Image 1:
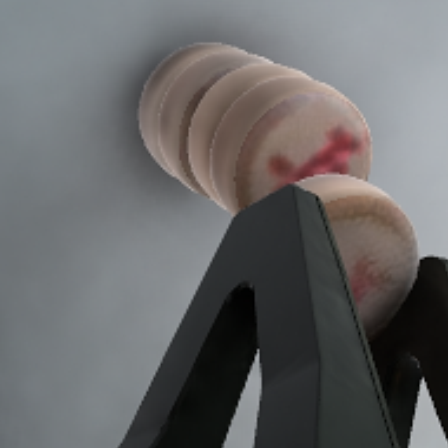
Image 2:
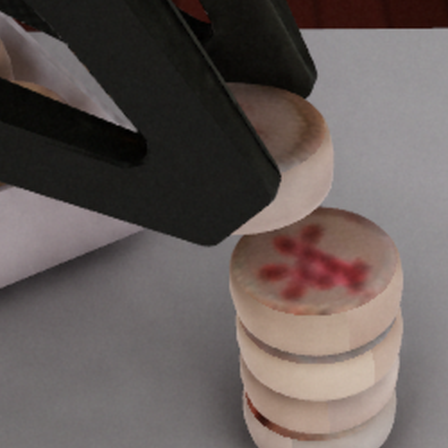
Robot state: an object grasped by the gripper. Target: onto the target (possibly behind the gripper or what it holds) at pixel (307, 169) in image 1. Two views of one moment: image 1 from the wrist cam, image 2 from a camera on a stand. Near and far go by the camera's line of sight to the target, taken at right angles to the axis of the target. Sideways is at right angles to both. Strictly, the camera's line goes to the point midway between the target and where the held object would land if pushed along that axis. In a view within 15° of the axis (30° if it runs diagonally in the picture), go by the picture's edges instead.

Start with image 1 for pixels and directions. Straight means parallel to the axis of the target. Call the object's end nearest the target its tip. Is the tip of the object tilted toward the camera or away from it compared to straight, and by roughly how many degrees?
Away from the camera, 3°
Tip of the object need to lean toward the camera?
Yes
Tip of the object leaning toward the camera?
No
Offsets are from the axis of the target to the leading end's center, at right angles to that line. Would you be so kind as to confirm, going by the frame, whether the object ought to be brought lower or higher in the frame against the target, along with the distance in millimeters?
Higher, 10 mm
